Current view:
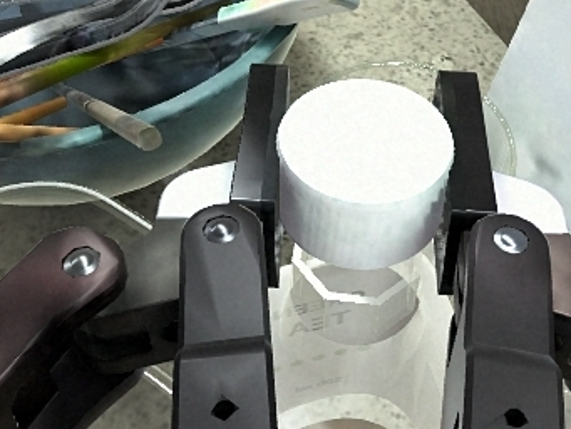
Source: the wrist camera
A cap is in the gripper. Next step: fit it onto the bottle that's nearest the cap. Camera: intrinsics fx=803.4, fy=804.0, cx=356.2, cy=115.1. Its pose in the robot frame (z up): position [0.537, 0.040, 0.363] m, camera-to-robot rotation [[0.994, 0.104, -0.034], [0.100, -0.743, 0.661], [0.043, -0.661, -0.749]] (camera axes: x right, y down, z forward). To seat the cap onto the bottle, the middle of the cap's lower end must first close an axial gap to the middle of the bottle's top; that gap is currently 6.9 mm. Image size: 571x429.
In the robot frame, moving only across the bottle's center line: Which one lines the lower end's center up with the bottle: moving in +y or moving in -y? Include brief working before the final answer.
Move right ≈ 0.5 mm, along [1.00, 0.03, 0.00]
Move away from the camera ≈ -5.0 mm, along [-0.03, 1.00, 0.00]
y: 0.5 × 0.03 + -5.0 × 1.0 = -5.0 mm
So: -y

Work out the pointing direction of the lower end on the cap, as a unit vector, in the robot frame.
[-0.01, -0.09, -1.00]

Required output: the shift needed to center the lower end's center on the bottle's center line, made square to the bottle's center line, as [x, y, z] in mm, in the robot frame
[0.6, -5.0, 0.0]

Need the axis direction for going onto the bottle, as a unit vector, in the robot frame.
[0.00, 0.00, -1.00]

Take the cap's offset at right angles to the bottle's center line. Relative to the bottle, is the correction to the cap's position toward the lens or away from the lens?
Toward the lens

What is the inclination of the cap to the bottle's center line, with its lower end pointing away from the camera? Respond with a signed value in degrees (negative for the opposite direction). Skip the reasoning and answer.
-5

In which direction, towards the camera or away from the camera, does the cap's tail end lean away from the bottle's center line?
away
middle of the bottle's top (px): (359, 245)
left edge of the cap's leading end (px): (276, 193)
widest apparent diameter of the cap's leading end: 167 px
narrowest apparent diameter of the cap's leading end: 128 px
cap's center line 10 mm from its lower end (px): (363, 163)
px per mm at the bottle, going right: 5.4
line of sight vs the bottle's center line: 32°
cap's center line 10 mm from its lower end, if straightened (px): (362, 167)
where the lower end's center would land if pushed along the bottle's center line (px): (358, 222)
